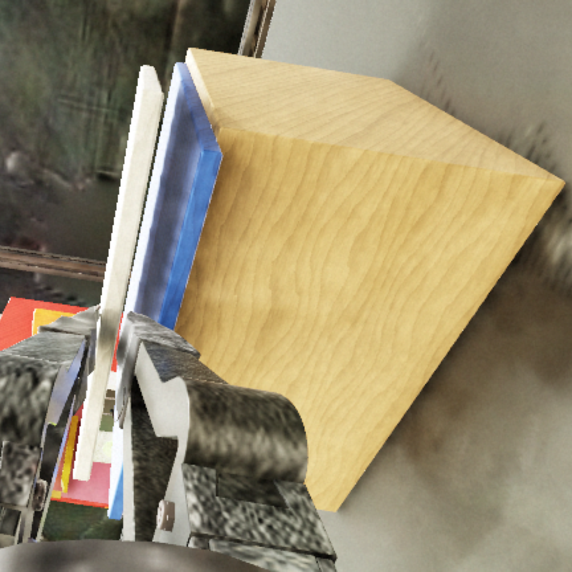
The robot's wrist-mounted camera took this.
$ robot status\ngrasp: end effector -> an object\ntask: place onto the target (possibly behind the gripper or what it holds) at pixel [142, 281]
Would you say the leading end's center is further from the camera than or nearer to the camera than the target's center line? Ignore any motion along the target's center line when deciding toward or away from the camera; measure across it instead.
Nearer
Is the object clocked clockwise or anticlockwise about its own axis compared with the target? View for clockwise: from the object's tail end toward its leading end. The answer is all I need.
Anticlockwise
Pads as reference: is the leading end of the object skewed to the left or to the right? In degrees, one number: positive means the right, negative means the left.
88.9
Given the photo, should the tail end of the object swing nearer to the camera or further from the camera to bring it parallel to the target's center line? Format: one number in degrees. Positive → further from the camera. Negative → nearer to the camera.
-0.9
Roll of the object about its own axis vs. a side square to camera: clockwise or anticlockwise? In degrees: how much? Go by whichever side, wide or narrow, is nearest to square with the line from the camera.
23.4° clockwise
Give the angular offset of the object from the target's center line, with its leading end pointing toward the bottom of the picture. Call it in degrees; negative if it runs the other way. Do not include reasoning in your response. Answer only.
0.6
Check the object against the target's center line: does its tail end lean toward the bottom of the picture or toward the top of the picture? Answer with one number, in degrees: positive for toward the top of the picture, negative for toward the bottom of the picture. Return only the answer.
0.6
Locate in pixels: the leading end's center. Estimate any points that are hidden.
[124, 260]
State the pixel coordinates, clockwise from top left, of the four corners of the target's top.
[175, 60], [202, 148], [107, 520], [119, 334]
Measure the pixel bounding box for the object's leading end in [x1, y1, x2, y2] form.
[88, 66, 165, 483]
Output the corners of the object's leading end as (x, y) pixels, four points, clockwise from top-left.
[155, 66], [165, 91], [88, 483], [106, 337]
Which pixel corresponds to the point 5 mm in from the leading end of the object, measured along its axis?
[111, 258]
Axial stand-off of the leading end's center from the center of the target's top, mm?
11 mm
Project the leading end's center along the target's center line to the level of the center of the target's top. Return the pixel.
[154, 265]
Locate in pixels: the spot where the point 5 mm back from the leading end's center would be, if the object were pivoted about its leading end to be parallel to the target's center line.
[111, 258]
